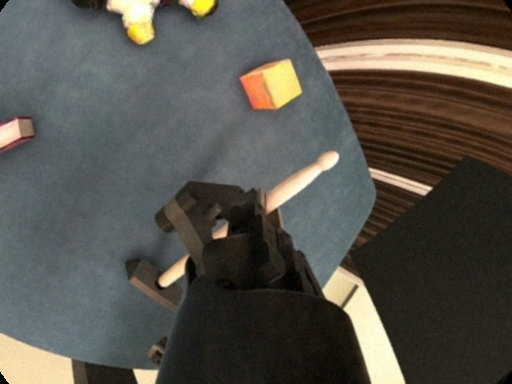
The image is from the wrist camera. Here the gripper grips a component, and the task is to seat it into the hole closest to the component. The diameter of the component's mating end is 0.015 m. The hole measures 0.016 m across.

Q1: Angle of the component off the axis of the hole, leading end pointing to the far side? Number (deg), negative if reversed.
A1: 2
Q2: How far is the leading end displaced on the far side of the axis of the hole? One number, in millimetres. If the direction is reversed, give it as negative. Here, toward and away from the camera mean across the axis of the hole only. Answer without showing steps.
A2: 4.7
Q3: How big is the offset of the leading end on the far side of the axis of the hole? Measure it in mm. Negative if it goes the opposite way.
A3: 4.7
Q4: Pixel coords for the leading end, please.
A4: (162, 282)
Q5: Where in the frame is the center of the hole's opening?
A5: (160, 284)
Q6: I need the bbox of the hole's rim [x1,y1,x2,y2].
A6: [154, 278, 165, 290]
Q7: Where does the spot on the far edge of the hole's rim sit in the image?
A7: (163, 281)
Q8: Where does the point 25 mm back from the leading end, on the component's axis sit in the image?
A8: (173, 274)
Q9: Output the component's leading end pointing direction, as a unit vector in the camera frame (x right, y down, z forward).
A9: [-0.75, 0.60, 0.29]
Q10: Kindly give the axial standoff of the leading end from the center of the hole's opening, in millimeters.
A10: 0.9
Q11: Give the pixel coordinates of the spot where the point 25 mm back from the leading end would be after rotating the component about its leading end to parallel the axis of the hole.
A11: (173, 274)
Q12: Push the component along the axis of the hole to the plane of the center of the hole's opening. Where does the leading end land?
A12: (162, 282)
